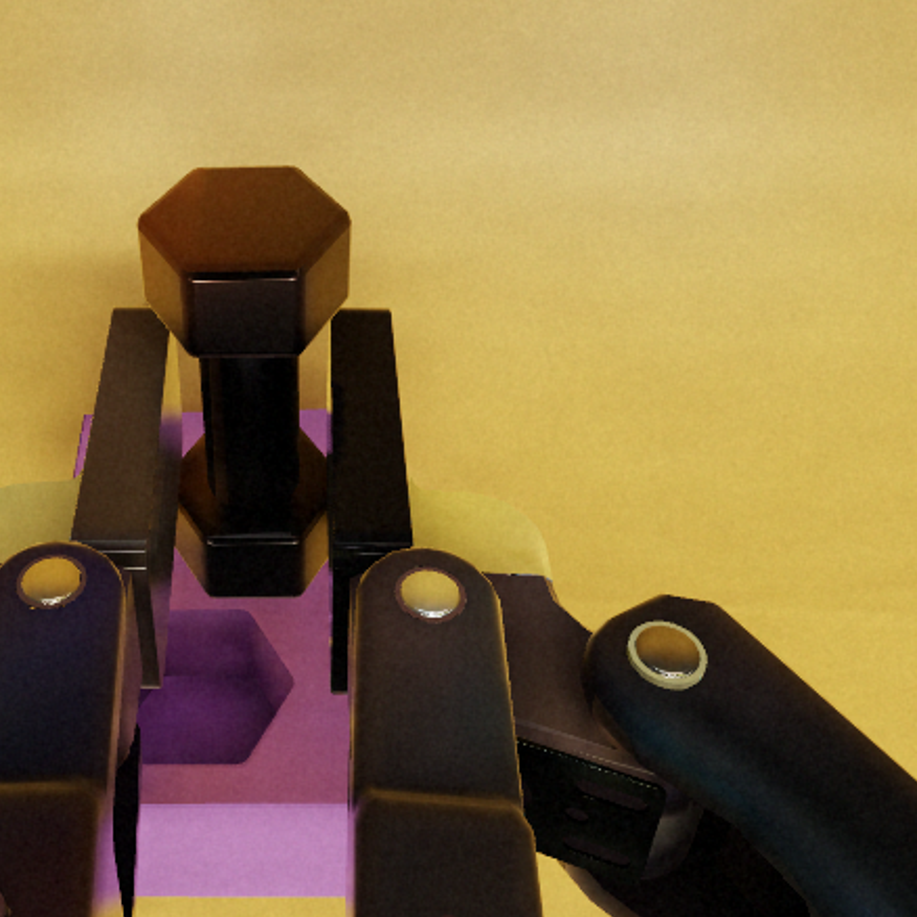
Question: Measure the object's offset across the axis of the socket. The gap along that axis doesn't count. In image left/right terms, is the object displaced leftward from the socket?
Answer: No

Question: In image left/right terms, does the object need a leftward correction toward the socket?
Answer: Yes
